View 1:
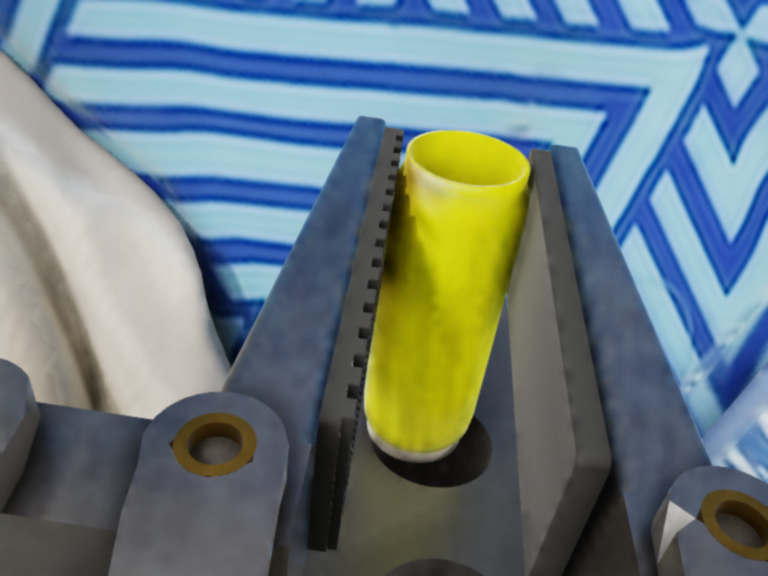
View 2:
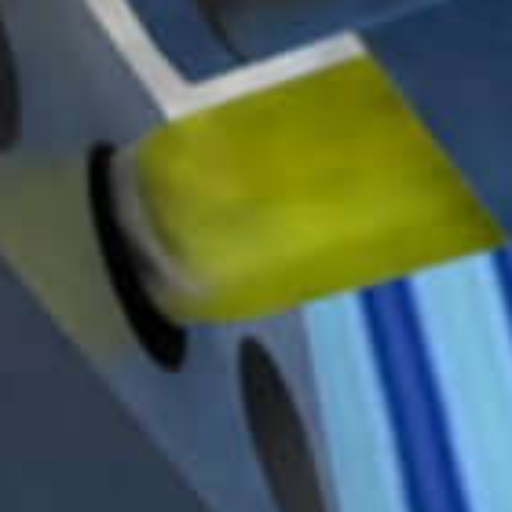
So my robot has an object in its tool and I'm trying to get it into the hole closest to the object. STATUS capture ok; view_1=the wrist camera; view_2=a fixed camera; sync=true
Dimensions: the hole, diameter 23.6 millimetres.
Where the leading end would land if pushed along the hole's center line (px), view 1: (413, 428)
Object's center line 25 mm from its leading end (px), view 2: (386, 162)
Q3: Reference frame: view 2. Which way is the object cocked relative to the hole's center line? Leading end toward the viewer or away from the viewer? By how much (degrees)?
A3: Away, 3°
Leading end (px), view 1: (413, 425)
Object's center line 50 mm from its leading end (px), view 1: (459, 200)
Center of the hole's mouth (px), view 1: (431, 439)
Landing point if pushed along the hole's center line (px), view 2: (143, 238)
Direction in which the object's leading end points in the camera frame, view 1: [-0.11, 0.80, 0.59]
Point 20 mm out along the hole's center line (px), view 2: (331, 204)
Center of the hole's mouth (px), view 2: (137, 254)
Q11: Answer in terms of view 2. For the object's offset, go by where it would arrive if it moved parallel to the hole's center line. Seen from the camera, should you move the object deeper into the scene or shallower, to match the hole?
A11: Shallower
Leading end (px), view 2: (151, 236)
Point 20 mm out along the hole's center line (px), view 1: (449, 357)
